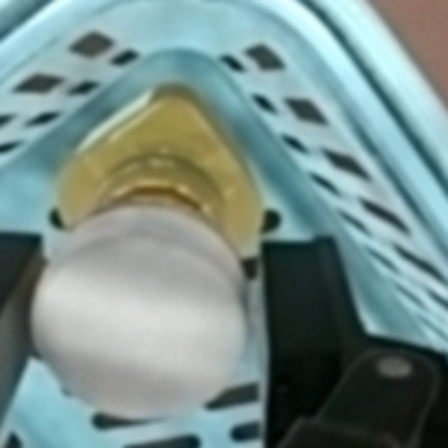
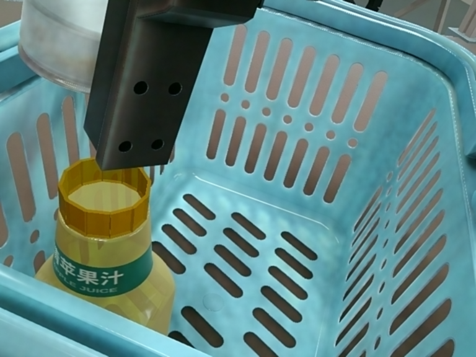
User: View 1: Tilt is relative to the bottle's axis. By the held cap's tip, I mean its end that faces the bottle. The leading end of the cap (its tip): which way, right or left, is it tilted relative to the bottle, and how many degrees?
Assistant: Right, 3°
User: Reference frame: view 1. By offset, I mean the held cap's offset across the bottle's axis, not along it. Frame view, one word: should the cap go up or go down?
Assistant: down
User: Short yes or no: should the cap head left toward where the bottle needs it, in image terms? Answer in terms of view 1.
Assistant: Yes
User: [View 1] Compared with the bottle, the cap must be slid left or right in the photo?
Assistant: Left
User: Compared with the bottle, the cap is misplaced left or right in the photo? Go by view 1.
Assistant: Right
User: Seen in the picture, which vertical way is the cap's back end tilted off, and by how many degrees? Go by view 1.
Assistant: Down, 9°
